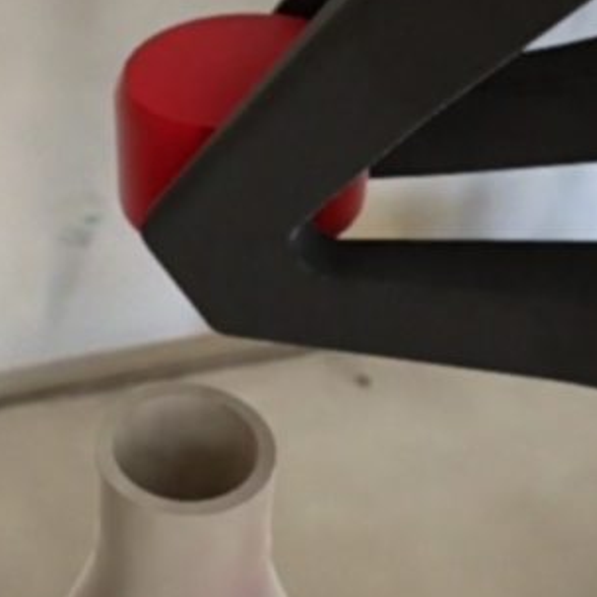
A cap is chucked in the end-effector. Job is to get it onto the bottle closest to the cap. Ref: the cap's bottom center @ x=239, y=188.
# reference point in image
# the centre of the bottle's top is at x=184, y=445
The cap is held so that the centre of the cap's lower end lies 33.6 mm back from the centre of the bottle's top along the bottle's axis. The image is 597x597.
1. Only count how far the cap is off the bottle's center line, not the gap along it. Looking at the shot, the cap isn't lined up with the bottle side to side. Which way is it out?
Right
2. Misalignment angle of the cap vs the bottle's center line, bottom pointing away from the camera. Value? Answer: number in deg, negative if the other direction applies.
1
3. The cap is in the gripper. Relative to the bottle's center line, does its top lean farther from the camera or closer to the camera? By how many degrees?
1° closer
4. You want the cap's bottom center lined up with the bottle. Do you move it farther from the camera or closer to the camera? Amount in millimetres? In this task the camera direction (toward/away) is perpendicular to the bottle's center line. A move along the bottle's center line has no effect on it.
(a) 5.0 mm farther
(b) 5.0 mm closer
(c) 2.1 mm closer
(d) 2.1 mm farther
b
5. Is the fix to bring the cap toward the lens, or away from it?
Toward the lens, 5.0 mm.
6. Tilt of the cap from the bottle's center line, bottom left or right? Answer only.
Right
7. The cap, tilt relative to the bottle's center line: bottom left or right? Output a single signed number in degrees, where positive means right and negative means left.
3
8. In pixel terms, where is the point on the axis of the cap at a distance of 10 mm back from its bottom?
x=239, y=105
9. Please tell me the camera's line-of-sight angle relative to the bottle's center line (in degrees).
43
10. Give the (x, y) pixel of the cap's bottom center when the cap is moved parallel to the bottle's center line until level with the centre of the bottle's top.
x=225, y=418
